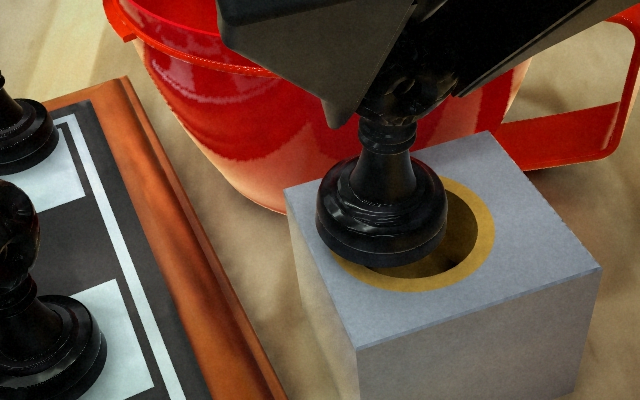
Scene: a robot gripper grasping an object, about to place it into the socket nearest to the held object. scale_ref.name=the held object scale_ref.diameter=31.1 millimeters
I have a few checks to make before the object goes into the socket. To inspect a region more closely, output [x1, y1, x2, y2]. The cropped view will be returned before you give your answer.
[210, 20, 560, 370]
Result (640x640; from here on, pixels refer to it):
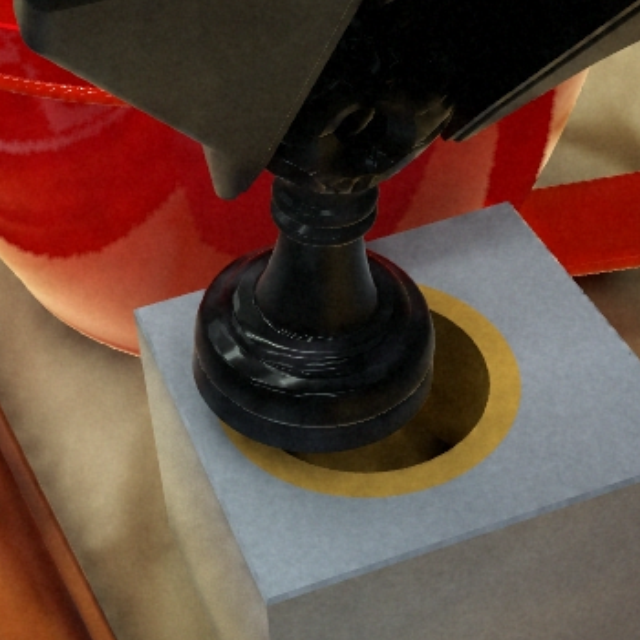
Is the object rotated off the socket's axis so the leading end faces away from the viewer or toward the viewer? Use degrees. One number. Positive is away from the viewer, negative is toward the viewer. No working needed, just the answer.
1
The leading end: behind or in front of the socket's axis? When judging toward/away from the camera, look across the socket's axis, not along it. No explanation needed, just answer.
Behind
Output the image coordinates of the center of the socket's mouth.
(364, 379)
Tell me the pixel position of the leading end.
(312, 363)
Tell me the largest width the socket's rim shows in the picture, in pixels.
248 px
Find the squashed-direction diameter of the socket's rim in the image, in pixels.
175 px
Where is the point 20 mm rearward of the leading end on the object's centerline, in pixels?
(318, 248)
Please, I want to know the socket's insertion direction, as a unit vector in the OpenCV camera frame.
[0.09, 0.72, 0.68]
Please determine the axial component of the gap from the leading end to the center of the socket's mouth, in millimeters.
2.1 mm
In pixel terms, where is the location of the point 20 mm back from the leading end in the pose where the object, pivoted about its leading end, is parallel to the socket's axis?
(306, 245)
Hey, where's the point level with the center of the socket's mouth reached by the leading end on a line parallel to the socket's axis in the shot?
(312, 375)
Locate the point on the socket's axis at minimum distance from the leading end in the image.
(364, 367)
